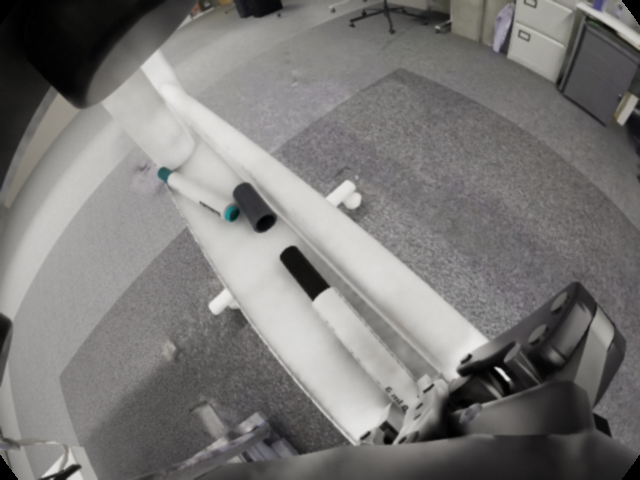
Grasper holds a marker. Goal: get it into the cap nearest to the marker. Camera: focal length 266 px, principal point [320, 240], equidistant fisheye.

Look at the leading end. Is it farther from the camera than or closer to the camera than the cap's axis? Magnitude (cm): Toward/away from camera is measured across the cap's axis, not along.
Closer, 0.17 cm
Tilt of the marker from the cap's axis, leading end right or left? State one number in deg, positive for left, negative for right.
+1
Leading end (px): [288, 253]
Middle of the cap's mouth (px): [265, 222]
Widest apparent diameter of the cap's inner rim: 21 px
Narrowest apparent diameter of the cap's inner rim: 13 px
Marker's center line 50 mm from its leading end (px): [335, 311]
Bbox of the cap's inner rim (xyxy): [255, 214, 274, 230]
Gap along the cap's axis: 3.28 cm
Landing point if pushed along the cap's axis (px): [264, 221]
